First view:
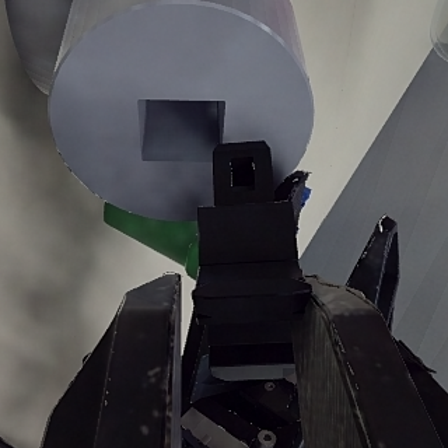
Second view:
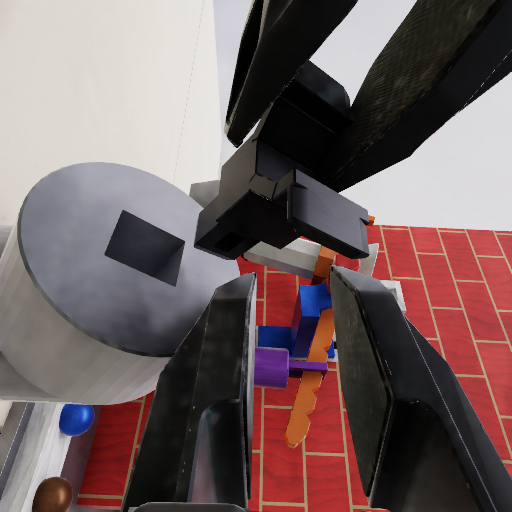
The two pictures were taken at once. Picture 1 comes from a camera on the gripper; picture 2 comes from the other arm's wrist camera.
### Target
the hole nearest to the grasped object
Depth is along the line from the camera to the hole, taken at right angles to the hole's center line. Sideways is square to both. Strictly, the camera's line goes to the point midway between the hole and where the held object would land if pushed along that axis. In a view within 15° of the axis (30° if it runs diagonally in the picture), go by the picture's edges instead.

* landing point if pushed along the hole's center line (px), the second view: [192, 261]
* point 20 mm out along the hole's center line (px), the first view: [180, 193]
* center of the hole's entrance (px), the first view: [181, 132]

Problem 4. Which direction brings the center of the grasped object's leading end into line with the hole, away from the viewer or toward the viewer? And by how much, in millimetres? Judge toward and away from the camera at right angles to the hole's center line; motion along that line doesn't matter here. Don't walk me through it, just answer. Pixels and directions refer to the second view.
6.6 mm toward

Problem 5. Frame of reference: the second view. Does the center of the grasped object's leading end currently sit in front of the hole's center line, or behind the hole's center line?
behind
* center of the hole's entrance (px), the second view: [148, 247]
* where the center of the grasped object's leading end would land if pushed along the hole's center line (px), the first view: [238, 124]
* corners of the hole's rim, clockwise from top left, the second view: [122, 209], [185, 241], [175, 287], [103, 255]

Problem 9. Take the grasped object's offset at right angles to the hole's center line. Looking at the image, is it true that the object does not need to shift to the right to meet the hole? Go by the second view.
Yes

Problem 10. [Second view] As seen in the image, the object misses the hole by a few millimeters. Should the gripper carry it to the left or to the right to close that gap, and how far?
To the left, 11.5 mm
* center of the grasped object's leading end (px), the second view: [211, 241]
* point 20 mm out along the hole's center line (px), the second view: [186, 199]
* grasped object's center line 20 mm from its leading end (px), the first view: [246, 233]
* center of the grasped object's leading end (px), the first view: [241, 153]

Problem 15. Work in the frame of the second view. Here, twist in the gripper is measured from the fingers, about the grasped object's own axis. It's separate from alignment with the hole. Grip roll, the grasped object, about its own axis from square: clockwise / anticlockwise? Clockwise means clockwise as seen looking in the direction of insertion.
anticlockwise
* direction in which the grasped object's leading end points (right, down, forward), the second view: [-0.59, 0.40, 0.70]

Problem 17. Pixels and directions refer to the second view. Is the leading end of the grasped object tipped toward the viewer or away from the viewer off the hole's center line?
away

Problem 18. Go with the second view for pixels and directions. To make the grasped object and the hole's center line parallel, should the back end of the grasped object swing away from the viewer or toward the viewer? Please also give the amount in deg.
11° away

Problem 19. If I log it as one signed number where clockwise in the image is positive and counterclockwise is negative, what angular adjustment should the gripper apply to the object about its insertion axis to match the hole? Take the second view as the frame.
7°
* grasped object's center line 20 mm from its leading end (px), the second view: [255, 204]

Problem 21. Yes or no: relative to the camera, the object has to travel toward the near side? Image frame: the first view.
No

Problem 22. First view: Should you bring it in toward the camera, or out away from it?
Out away from it

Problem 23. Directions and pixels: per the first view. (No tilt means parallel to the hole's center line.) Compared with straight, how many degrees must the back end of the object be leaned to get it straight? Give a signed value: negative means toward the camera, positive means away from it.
-11°
